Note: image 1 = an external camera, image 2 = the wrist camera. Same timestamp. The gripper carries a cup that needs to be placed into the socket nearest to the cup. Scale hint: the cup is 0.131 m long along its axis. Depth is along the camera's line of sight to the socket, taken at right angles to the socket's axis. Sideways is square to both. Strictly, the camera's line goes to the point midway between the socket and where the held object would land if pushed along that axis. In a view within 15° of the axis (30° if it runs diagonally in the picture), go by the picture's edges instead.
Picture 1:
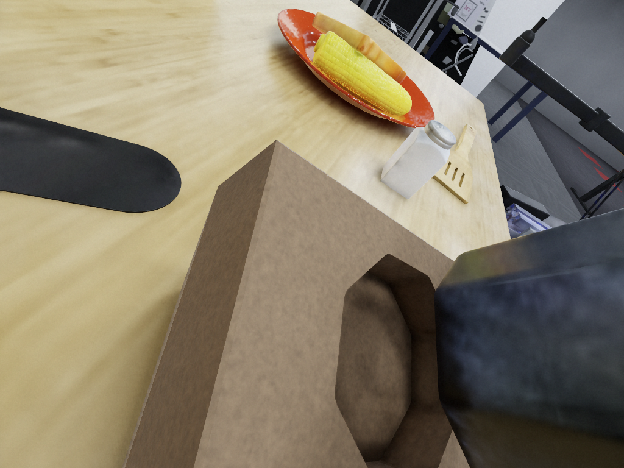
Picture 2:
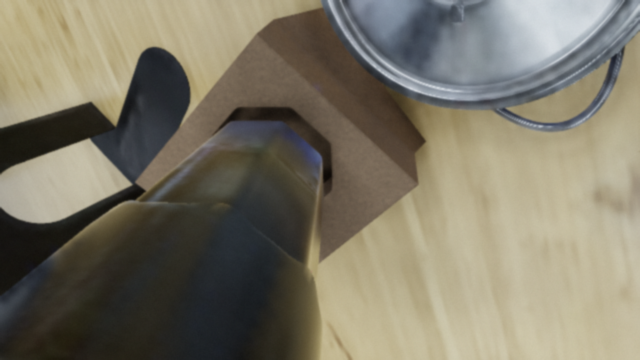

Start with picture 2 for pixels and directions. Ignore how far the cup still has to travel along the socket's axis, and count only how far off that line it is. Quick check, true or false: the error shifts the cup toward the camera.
True
